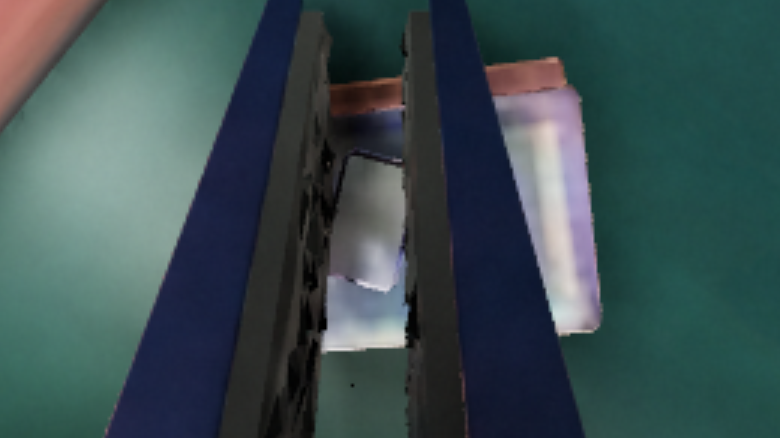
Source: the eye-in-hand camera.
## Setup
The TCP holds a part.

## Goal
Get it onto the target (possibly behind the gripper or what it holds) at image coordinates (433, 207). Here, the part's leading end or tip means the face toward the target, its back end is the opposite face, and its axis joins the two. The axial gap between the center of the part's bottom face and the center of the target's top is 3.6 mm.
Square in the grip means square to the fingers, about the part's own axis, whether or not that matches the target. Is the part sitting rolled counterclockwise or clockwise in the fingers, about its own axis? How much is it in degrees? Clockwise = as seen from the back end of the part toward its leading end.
Clockwise, 14°
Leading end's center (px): (370, 216)
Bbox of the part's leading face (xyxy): [319, 145, 421, 288]
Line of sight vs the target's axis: 13°
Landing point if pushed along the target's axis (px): (367, 211)
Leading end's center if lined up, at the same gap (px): (439, 212)
